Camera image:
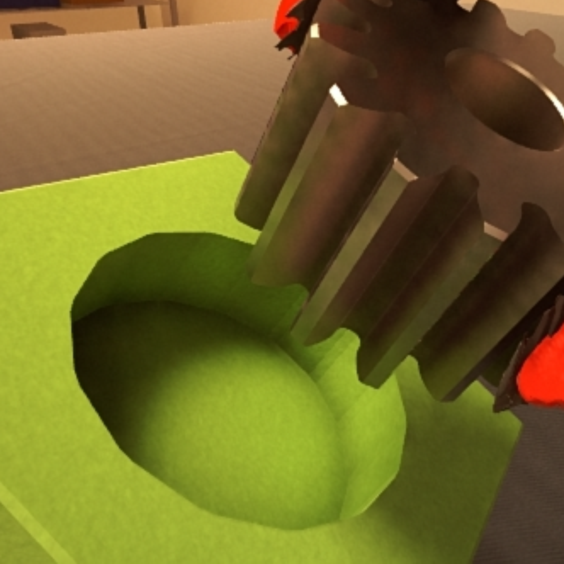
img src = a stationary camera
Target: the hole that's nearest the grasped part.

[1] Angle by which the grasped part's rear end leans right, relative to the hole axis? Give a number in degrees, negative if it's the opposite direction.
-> -4
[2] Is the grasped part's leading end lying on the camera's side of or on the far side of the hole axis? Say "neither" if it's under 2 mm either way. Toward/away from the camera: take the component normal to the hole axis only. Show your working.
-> Leading end at x=403, y=246, hole at x=261, y=357
Gap along the axis ≈ 23.9 mm
Pushed straight in, it lands at x=302, y=366
Its miss has a component of 17.8 px away from the camera
Scale that way ≈ 4.92 px/mm
Offset = 17.8 / 4.92 = 3.6 mm
Answer: far side
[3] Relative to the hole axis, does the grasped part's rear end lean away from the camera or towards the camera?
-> towards
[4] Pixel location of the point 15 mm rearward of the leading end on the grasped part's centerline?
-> x=460, y=166
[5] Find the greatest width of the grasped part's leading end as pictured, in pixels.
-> 339
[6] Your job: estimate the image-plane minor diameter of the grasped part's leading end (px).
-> 234
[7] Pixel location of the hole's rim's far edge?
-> x=326, y=285
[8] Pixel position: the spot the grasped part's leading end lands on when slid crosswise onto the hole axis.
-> x=364, y=230
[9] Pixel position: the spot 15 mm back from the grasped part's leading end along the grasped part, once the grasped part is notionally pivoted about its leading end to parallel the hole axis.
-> x=477, y=159
